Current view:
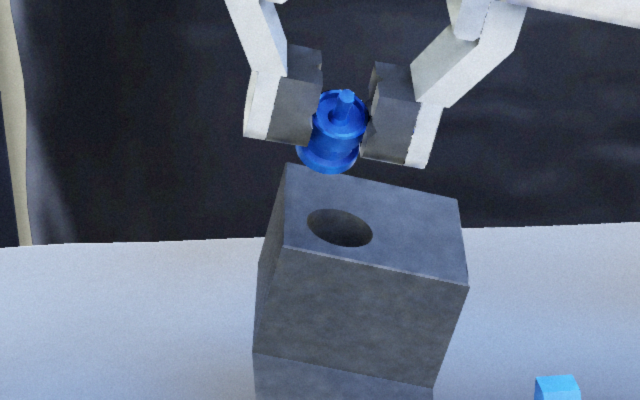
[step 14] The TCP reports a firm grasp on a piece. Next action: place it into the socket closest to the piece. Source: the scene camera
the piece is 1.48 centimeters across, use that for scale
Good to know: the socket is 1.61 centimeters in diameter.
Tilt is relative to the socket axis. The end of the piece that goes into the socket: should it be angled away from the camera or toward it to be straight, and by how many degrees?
Toward the camera, 27°
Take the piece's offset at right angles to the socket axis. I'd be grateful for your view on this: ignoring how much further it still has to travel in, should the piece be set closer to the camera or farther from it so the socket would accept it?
closer
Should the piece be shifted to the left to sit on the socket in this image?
No
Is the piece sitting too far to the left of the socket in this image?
Yes
